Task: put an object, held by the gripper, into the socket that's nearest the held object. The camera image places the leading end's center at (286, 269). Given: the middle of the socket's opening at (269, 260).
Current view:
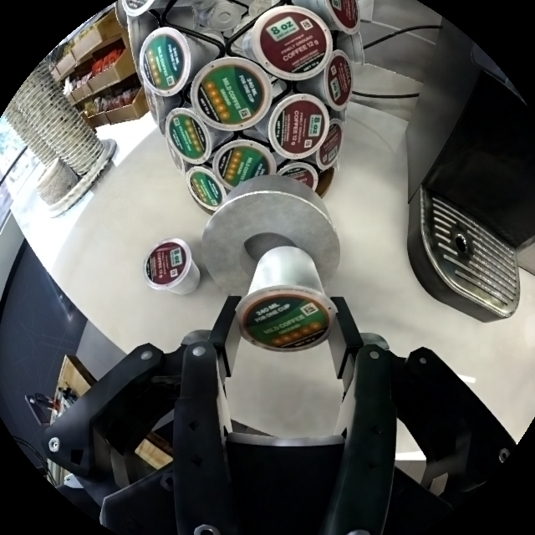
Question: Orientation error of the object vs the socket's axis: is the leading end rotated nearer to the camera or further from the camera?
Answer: Further

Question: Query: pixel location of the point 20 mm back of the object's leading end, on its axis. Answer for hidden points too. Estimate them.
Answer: (286, 290)

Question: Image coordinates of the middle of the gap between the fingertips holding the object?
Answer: (286, 310)

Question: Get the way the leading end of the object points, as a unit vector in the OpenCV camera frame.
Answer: [0.07, -0.59, 0.81]

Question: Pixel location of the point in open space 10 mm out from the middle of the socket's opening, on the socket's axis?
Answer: (268, 269)

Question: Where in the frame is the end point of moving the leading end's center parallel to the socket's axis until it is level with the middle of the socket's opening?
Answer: (286, 261)

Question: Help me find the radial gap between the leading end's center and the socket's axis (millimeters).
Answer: 11.1
